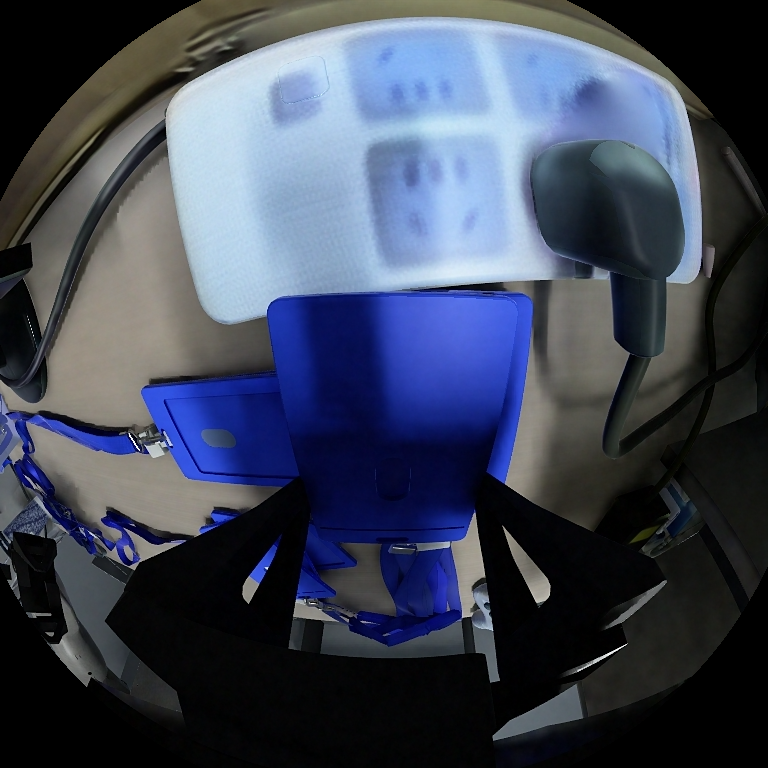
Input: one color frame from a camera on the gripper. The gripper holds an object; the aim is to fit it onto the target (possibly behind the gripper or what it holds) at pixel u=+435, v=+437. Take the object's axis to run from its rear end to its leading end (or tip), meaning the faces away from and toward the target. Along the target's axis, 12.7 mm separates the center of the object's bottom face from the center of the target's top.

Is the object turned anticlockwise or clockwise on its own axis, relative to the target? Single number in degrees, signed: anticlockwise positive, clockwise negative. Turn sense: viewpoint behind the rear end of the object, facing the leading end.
-5

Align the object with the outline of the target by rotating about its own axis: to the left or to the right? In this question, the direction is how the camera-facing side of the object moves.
Left

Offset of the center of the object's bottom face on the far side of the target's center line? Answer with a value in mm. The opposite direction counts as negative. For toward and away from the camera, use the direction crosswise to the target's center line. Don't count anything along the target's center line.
-6

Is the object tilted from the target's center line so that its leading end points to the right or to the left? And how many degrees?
Left, 1°

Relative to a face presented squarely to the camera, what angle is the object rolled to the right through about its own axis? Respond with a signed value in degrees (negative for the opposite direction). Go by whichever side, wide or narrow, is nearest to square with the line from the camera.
1

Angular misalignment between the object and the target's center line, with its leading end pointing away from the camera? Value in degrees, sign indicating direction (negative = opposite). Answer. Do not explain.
1
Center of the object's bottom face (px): [393, 452]
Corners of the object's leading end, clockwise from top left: [269, 296], [515, 295], [463, 533], [320, 534]
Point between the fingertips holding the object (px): [392, 488]
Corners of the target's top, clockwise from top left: [321, 306], [535, 293], [498, 510], [367, 521]
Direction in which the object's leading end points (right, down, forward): [0.01, -0.47, 0.88]
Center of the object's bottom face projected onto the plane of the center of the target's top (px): [393, 430]
